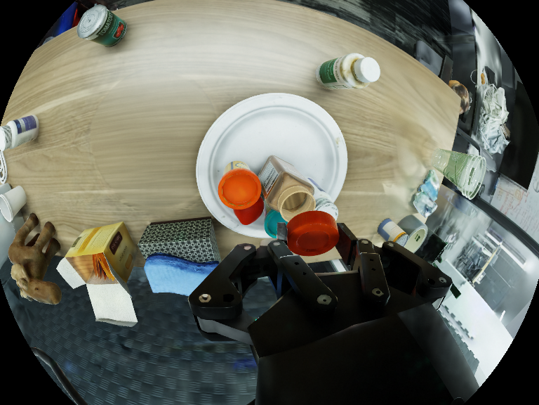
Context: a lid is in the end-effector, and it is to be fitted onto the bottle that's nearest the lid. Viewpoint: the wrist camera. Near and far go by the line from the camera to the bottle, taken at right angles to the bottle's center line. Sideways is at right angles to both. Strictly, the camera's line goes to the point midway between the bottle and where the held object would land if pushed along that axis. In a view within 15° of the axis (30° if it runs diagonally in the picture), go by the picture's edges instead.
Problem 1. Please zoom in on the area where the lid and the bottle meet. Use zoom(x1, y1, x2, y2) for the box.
zoom(250, 150, 350, 250)
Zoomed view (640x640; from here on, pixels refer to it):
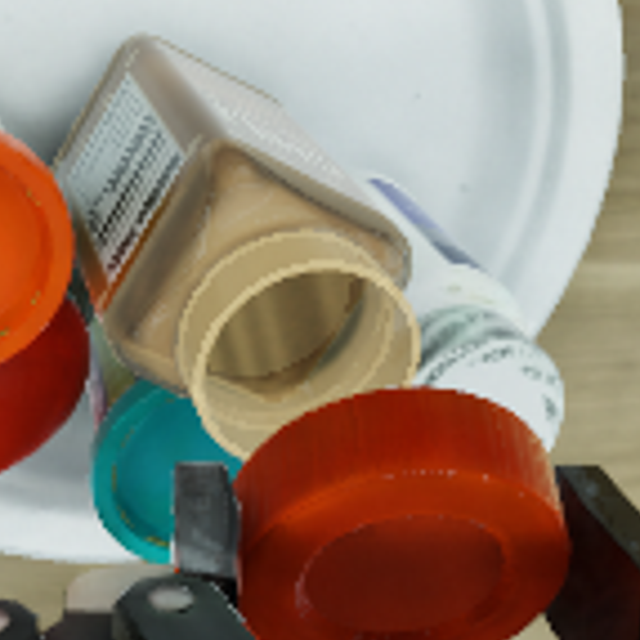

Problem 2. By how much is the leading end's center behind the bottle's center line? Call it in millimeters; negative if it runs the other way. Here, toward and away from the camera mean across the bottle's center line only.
2.2

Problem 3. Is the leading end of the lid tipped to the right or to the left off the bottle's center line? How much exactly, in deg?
17° right

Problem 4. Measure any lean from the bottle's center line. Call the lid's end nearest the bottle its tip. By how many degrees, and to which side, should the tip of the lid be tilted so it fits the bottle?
17° to the left
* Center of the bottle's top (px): x=310, y=369
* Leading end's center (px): x=391, y=503
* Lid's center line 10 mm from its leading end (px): x=401, y=562
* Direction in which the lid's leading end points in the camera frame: [0.01, -0.65, 0.76]
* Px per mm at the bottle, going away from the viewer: 5.2
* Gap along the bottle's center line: 32.8 mm
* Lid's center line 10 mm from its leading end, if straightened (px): x=419, y=549
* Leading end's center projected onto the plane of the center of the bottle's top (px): x=313, y=380
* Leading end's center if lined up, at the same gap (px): x=388, y=491
